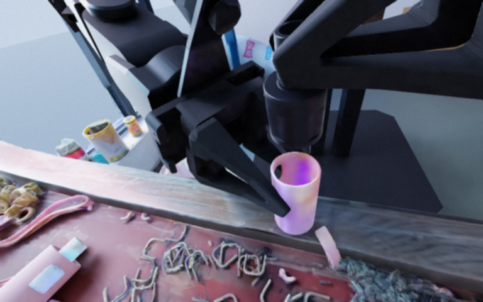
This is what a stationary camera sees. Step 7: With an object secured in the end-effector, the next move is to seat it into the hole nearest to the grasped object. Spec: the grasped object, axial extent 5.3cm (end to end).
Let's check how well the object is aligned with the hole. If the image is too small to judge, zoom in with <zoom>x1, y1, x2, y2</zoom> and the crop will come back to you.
<zoom>160, 0, 460, 300</zoom>
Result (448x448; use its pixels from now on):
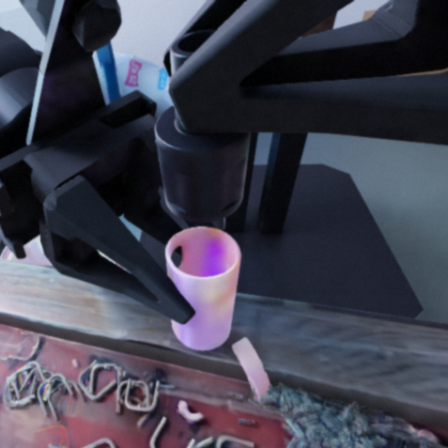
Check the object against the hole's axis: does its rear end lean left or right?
left
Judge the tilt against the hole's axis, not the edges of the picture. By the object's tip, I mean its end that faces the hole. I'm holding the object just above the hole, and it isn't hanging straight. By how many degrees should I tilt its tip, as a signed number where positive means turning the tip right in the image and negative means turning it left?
-2°
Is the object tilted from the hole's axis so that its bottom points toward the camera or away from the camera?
away
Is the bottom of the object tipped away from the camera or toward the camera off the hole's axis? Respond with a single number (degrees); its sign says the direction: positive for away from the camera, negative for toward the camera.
10
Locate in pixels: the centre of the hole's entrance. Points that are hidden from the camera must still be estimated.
(202, 250)
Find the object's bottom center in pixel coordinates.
(202, 195)
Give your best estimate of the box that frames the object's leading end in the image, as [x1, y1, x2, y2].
[165, 169, 242, 224]
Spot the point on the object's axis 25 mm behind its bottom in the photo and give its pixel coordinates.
(201, 138)
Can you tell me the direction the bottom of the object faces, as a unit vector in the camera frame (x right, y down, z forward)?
[0.21, 0.62, 0.76]
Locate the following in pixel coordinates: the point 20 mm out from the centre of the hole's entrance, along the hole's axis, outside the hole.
(202, 214)
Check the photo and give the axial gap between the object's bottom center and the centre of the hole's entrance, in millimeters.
28.8 mm
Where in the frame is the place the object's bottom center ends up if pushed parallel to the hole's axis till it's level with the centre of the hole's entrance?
(201, 249)
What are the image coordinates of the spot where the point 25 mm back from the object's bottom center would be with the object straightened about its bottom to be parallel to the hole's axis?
(204, 131)
